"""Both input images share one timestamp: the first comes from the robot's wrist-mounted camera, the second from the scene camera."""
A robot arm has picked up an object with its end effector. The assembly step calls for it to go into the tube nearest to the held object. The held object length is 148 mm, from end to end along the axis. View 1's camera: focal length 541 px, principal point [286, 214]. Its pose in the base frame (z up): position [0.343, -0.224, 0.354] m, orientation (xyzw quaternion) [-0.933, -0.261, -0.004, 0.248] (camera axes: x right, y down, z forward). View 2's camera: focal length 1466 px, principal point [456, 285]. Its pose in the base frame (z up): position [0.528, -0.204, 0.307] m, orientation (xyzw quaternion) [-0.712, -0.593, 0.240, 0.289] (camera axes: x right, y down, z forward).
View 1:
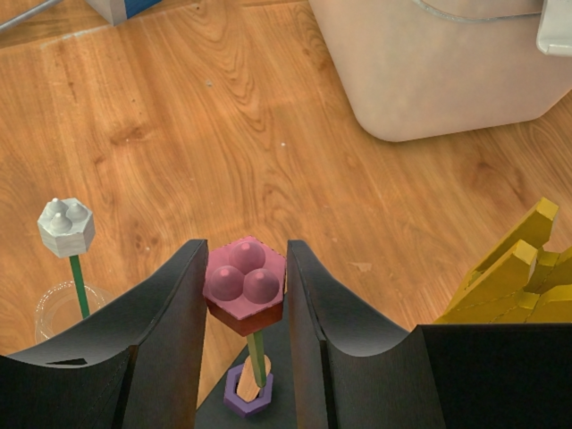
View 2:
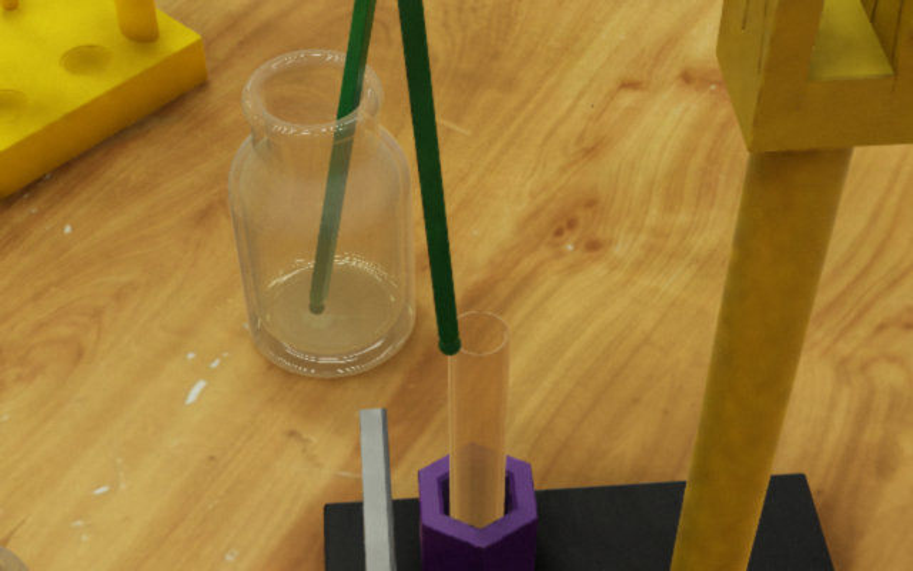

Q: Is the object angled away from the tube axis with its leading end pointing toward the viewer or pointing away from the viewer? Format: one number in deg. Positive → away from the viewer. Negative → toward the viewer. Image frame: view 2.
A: -5

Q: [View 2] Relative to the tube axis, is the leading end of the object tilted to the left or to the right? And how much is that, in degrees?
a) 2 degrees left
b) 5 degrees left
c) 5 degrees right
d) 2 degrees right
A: c

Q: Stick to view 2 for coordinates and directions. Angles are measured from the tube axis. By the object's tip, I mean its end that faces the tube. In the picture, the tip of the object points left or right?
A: right

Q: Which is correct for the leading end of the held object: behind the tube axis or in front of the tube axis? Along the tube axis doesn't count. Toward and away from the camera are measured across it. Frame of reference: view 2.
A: In front

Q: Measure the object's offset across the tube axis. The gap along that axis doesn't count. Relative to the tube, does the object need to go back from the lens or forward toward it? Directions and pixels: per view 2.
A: Back from the lens, 7 mm.
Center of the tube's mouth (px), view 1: [257, 365]
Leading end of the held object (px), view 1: [261, 383]
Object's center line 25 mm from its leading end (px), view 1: [259, 373]
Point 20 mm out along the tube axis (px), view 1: [261, 355]
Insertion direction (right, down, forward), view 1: [-0.14, 0.46, 0.88]
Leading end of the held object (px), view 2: [450, 352]
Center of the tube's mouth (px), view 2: [479, 332]
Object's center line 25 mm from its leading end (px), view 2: [439, 253]
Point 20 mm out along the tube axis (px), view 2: [480, 261]
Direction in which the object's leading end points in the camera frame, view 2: [0.08, 0.76, 0.65]
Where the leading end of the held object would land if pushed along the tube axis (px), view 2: [450, 359]
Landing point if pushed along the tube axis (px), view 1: [261, 384]
